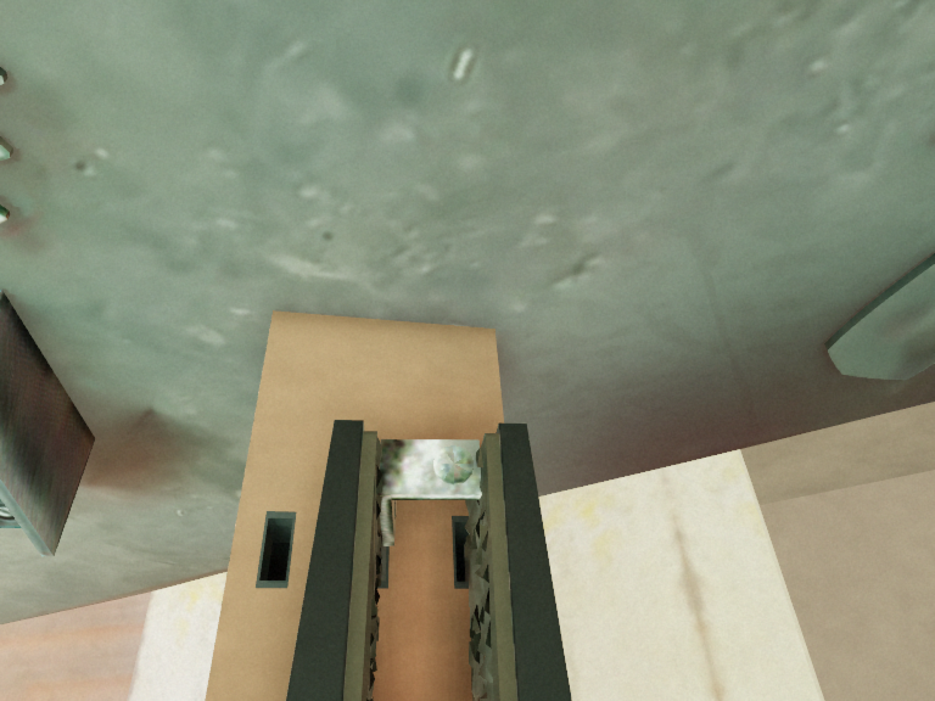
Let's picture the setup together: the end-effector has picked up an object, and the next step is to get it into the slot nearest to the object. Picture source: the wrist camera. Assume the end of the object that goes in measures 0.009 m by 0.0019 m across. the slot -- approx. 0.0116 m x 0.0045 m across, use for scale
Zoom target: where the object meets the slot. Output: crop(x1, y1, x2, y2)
crop(290, 420, 500, 630)
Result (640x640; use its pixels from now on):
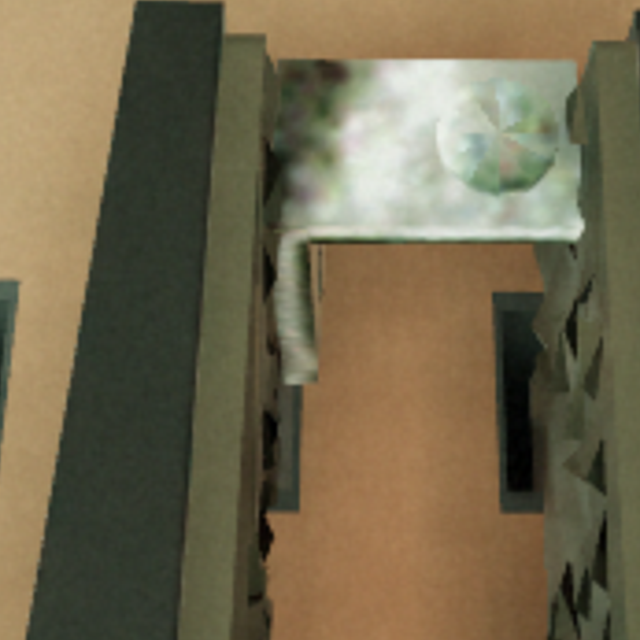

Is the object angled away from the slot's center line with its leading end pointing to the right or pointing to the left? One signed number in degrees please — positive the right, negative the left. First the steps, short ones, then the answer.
Leading end at (305, 314)
20 mm back along its center line: (293, 160)
If it were straight, that would be at (343, 165)
The difference has a component of 50.2 px to the left
At about 20.53 px/mm, that's 50.2 / 20.53 = 2.4 mm
Its rear end leans asin(2.4 / 20) = 7° that way, so its leading end points to the right
Answer: 7

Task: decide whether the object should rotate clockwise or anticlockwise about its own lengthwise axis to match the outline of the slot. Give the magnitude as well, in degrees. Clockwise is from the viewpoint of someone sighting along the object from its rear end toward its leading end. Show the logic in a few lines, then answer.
Across its leading end, its midline runs from (289, 314) to (322, 314)
Matched to the slot, that would run from (289, 315) to (322, 314)
So it's rolled about 1° clockwise
Answer: 1 deg anticlockwise
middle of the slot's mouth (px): (257, 394)
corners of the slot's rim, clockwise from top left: (225, 304), (296, 306), (291, 489), (216, 489)
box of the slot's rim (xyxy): [216, 304, 296, 489]
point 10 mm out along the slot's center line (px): (269, 338)
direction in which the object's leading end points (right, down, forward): [-0.07, 0.60, 0.80]

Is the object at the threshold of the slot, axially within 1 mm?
no
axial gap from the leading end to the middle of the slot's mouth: 14.3 mm
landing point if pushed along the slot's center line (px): (284, 397)
